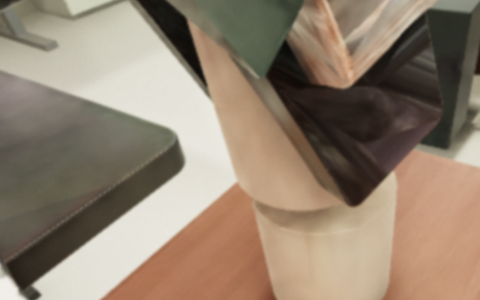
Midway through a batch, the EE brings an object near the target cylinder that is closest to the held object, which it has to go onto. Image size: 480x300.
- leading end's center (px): (310, 159)
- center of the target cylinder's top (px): (323, 181)
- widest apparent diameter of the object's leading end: 151 px
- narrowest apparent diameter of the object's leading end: 94 px
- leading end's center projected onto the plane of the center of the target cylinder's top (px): (312, 177)

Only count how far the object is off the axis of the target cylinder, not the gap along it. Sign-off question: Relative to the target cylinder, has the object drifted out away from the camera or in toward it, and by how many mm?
Out away from the camera, 2 mm

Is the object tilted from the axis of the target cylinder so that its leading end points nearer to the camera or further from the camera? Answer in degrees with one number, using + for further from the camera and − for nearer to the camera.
3
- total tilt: 3 degrees
